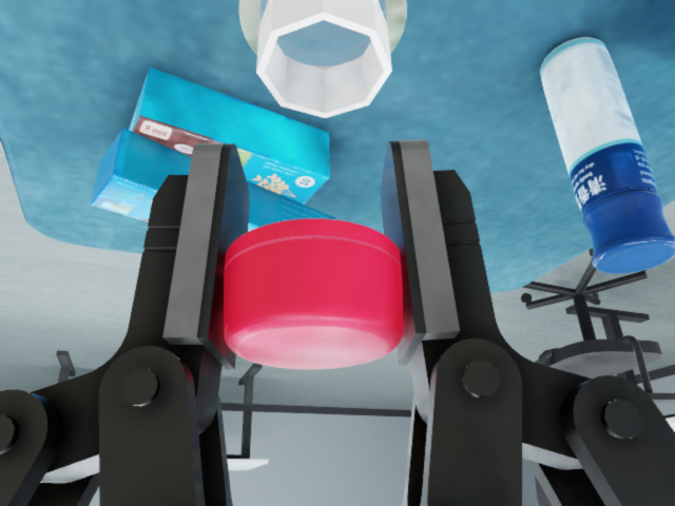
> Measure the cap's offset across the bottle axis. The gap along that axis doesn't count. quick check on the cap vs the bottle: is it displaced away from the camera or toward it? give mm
away from the camera, 11.7 mm
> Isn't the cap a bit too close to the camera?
No
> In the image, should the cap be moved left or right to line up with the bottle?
Right
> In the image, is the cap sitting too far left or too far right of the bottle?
Left
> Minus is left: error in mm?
-2.3 mm
